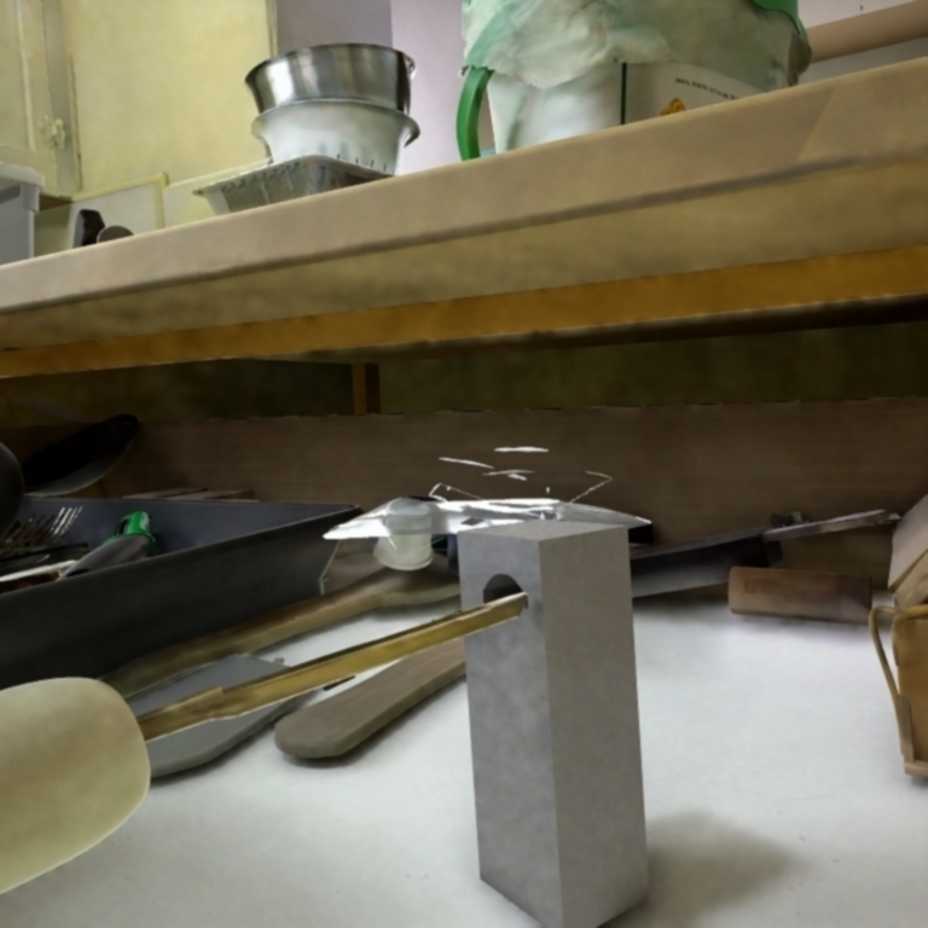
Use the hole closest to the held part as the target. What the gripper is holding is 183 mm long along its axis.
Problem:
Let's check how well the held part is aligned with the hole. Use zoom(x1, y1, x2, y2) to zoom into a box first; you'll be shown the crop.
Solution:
zoom(380, 500, 630, 750)
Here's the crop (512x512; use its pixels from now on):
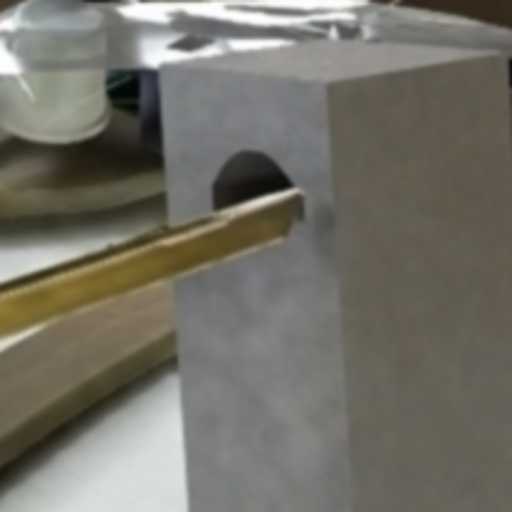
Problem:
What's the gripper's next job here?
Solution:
Swing the held part's tail end 7 degrees up in the image, pivoting on its leading end. Shift the held part 0.82 cm away from the camera. Then guide it straight in.
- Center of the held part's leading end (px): x=301, y=192
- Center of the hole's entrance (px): x=255, y=188
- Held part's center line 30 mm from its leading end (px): x=24, y=303
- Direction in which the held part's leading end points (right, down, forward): [0.78, -0.19, 0.60]
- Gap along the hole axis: 0.11 cm
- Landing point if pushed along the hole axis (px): x=310, y=190
